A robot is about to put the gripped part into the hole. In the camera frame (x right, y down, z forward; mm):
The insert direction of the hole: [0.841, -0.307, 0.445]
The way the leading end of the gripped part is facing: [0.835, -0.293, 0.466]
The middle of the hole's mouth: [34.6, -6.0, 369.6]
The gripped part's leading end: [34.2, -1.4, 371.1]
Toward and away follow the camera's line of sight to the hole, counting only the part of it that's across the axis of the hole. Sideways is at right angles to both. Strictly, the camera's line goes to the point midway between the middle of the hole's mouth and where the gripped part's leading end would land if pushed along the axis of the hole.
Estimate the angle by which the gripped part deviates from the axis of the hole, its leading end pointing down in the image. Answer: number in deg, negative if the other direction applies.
1
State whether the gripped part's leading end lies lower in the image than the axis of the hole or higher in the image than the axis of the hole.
Lower
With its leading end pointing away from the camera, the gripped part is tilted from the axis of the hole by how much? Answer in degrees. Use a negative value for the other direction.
1
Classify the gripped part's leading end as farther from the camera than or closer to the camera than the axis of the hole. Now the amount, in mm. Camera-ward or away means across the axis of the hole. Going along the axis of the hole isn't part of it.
2 mm farther
